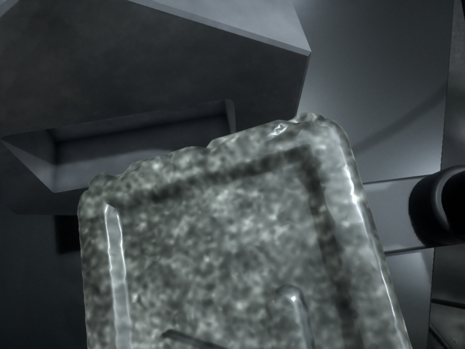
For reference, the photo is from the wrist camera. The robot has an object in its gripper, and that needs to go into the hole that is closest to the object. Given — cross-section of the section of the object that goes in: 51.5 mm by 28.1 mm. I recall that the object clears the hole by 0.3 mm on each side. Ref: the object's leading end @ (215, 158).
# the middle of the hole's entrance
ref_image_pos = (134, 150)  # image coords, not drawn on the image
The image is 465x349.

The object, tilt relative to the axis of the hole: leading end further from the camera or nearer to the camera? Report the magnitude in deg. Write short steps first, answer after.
If it were straight, the object would be seen about 61° from end-on
It's seen about 70° from end-on
Its rear end leans 70 - 61 = 9° further from the camera, so its leading end points nearer to the camera
Answer: nearer, 9°
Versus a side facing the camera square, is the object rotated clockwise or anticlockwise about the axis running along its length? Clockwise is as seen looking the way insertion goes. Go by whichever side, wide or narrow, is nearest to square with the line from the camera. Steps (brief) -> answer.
Across its leading end, its midline runs from (123, 186) to (318, 128)
Square to the camera, that would run from (112, 179) to (316, 138)
So it's rolled about 14° anticlockwise
Answer: anticlockwise
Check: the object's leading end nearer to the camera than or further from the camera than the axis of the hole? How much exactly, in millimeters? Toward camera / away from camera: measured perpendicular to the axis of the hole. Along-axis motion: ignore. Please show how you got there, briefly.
Leading end at (215, 158), hole at (134, 150)
Gap along the axis ≈ 12.4 mm
Pushed straight in, it lands at (205, 111)
Its miss has a component of 30.3 px nearer to the camera
Scale that way ≈ 2.39 px/mm
Offset = 30.3 / 2.39 = 12.7 mm
Answer: nearer, 12.7 mm
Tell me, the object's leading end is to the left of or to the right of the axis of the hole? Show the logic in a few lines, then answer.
Leading end at (215, 158), hole at (134, 150)
Gap along the axis ≈ 12.4 mm
Pushed straight in, it lands at (205, 111)
Its miss has a component of 76.2 px to the right
Scale that way ≈ 4.25 px/mm
Offset = 76.2 / 4.25 = 17.9 mm
Answer: right
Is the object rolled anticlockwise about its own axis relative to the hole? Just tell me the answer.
yes
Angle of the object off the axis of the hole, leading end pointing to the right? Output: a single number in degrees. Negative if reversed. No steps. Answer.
-1
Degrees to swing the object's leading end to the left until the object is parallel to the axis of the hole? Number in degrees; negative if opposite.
-1
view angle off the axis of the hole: 58°
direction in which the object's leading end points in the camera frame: [-0.20, -0.93, 0.30]
